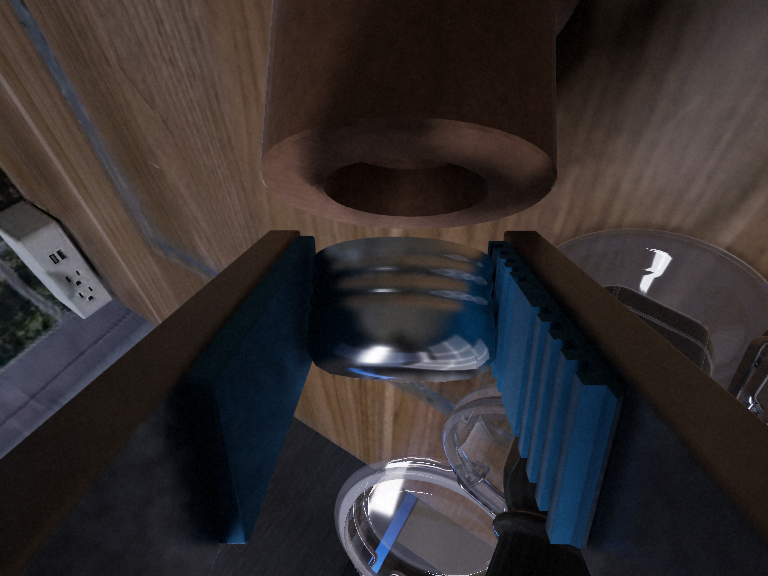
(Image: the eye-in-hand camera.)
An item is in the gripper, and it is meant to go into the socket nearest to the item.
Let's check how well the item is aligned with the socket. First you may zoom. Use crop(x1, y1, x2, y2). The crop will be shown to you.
crop(250, 0, 690, 440)
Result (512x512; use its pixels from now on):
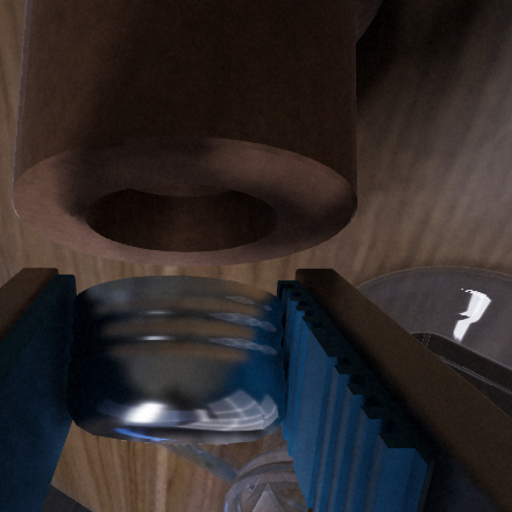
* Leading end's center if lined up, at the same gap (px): x=177, y=320
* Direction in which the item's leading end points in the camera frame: [0.04, -0.97, 0.23]

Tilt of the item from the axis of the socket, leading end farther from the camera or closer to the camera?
Farther

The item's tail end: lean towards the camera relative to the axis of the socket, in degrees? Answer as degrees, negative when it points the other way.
6
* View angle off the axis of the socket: 70 degrees
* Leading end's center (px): x=177, y=311

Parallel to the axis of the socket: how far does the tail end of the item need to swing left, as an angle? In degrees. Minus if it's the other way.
0

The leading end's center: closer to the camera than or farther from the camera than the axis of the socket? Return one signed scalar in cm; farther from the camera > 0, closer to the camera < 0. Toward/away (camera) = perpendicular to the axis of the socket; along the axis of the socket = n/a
-0.91

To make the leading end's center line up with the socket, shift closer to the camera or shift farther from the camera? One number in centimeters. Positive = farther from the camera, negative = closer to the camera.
0.91
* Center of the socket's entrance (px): x=180, y=224
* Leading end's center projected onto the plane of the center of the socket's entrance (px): x=181, y=205
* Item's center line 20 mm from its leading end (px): x=174, y=436
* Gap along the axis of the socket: 1.79 cm
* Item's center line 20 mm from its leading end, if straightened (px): x=173, y=436
